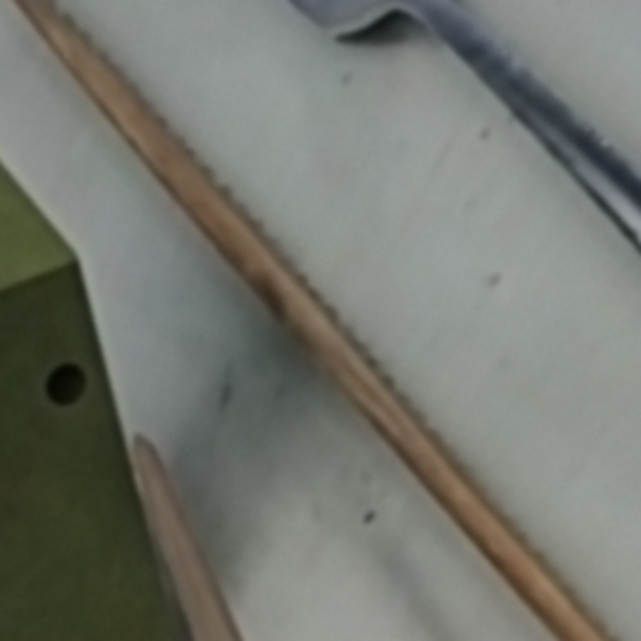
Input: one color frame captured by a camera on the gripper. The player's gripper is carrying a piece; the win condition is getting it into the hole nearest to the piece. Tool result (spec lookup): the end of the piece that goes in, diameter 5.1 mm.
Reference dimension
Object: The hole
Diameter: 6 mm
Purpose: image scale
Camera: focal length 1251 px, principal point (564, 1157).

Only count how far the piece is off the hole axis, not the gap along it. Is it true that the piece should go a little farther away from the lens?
No
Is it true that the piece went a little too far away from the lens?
Yes
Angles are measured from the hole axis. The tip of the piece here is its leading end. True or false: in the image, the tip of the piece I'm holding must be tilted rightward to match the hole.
False
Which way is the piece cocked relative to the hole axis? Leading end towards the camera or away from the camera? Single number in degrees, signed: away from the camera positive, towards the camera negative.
9.2
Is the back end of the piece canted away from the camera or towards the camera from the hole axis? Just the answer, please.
Towards
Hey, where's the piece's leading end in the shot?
(137, 437)
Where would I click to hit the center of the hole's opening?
(66, 384)
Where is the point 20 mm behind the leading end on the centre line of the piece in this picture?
(177, 536)
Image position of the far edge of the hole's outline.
(78, 399)
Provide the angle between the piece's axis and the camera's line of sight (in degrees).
38.5
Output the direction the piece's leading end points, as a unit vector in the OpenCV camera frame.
[-0.38, -0.87, 0.31]
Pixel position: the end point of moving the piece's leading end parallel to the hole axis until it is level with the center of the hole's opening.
(104, 396)
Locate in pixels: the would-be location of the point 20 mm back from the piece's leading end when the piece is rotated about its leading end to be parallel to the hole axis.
(213, 531)
